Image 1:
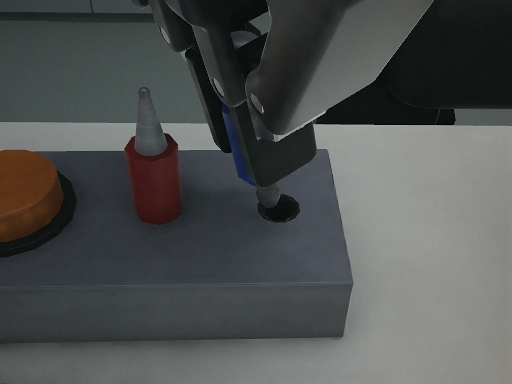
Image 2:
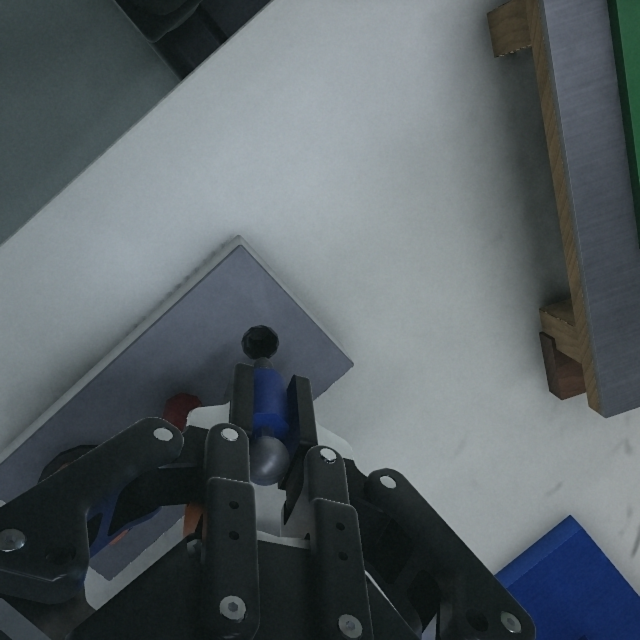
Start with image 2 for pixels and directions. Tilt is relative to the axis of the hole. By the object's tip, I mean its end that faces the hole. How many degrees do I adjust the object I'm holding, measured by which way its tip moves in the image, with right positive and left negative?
-4°

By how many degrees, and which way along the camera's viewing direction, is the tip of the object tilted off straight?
11° toward the camera

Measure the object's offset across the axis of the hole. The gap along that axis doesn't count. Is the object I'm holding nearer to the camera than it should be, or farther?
It's farther than it should be.

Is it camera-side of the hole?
No.
